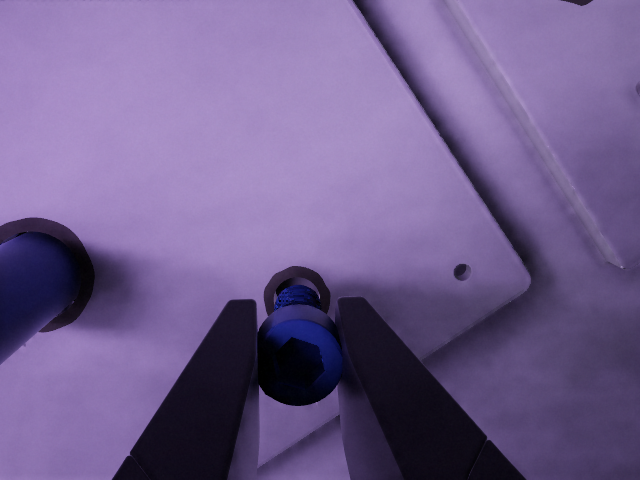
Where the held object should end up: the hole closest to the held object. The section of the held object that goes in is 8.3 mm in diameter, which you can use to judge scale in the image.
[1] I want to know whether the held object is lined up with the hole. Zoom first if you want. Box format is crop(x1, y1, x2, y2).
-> crop(230, 210, 380, 360)
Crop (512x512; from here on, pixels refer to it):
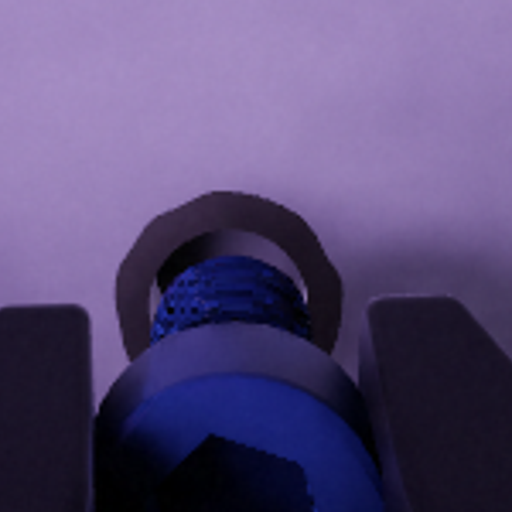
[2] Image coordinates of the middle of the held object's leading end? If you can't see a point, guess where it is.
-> (232, 328)
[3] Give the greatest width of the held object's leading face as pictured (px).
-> 159 px
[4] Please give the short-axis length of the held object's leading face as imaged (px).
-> 153 px
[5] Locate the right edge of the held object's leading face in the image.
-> (312, 327)
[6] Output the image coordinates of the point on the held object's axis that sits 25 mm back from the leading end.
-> (232, 485)
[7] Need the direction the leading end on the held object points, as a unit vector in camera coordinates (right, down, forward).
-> [-0.03, -0.17, 0.98]
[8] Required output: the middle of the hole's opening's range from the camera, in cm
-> 13.9 cm
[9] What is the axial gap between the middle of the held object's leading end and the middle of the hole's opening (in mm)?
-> 10 mm
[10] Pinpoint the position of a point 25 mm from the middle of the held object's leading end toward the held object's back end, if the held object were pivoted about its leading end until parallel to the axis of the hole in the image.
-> (233, 492)
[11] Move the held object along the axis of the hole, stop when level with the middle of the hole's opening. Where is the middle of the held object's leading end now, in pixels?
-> (231, 277)
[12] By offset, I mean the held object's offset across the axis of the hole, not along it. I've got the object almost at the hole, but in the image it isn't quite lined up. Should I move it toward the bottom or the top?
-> bottom
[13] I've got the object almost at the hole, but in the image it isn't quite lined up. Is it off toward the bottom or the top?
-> top
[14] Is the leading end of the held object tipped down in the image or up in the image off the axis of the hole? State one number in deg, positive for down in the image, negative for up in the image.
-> 0.7
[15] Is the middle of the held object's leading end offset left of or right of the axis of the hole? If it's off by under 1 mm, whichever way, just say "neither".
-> neither
